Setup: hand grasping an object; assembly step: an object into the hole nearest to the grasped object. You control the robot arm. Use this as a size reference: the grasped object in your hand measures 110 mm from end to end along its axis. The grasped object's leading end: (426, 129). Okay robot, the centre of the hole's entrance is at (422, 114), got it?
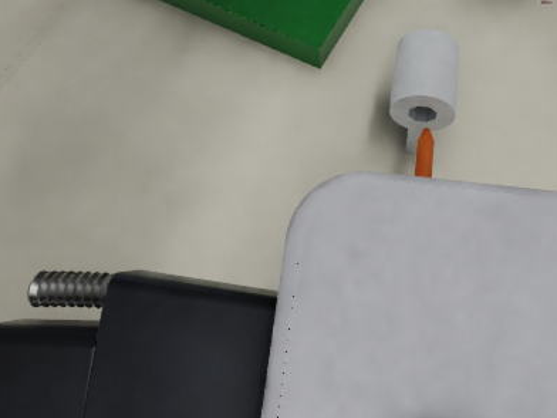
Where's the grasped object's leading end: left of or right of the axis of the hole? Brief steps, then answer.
Leading end at (426, 129), hole at (422, 114)
Gap along the axis ≈ 8.0 mm
Pushed straight in, it lands at (428, 112)
Its miss has a component of 5.5 px right
Scale that way ≈ 2.46 px/mm
Offset = 5.5 / 2.46 = 2.2 mm
=> right
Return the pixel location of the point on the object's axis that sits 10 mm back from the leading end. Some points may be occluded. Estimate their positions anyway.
(424, 151)
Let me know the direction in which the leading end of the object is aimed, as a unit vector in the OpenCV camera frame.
[0.09, -0.91, 0.40]
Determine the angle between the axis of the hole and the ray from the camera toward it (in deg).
58
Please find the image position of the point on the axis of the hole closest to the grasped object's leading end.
(420, 131)
